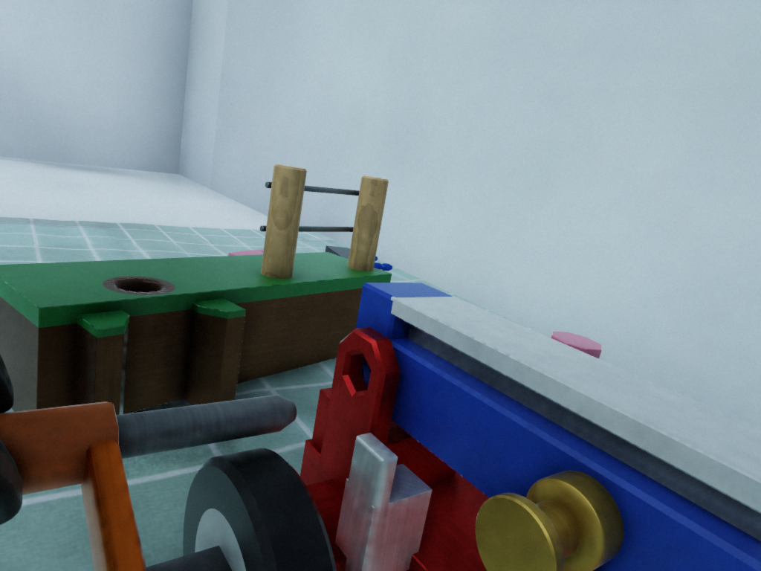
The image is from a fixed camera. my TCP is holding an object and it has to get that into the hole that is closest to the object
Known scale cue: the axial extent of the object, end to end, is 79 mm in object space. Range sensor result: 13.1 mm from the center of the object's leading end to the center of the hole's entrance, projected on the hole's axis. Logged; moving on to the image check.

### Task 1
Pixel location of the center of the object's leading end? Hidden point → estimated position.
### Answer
[292, 410]

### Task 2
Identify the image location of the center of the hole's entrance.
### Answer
[356, 372]

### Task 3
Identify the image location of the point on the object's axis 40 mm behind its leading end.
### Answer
[94, 440]

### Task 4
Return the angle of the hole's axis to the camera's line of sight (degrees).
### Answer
56°

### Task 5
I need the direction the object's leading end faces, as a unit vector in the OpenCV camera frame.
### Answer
[0.78, 0.01, 0.62]

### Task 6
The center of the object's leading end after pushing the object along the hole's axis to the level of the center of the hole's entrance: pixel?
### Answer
[341, 402]

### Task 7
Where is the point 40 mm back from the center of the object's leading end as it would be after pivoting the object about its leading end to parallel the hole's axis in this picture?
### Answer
[93, 442]

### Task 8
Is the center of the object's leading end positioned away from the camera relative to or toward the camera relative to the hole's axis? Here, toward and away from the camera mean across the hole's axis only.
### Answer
away

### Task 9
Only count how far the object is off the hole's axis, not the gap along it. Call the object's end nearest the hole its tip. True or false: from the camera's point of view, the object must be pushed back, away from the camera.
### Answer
False

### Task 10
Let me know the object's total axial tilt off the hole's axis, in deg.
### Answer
1°
